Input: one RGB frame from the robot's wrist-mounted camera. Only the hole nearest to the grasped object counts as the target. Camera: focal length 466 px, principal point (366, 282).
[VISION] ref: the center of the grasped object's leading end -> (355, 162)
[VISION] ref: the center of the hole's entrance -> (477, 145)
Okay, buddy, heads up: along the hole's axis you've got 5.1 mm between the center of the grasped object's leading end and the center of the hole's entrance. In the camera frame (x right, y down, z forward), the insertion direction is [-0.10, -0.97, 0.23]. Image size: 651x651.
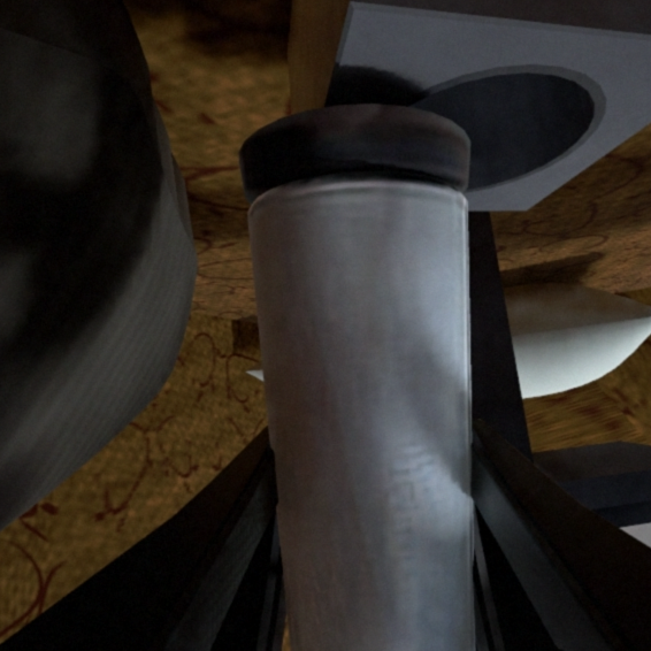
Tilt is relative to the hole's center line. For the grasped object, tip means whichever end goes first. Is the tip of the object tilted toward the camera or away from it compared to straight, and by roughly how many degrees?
Toward the camera, 5°

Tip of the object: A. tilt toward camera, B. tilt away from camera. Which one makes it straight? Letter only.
B

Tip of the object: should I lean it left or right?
Left.

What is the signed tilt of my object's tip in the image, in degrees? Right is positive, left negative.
3°

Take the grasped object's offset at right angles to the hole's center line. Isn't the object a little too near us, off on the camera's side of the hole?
Yes

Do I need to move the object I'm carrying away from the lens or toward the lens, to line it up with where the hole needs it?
I need to move it away from the lens.

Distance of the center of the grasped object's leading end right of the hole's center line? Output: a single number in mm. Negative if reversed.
-26

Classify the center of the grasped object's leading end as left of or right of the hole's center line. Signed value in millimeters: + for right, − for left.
-26

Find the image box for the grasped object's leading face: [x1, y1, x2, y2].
[239, 102, 470, 198]

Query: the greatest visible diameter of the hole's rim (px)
229 px

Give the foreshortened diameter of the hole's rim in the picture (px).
105 px

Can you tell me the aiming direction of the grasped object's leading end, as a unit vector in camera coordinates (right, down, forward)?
[-0.06, -0.99, 0.14]

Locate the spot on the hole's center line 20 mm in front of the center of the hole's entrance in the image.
(491, 228)

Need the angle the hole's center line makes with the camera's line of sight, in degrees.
63°

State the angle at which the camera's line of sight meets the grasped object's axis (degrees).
67°

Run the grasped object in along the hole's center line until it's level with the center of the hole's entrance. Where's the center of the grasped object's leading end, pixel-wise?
(353, 140)

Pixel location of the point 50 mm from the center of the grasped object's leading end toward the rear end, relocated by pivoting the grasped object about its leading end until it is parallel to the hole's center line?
(381, 410)

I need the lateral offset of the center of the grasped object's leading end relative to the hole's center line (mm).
29 mm
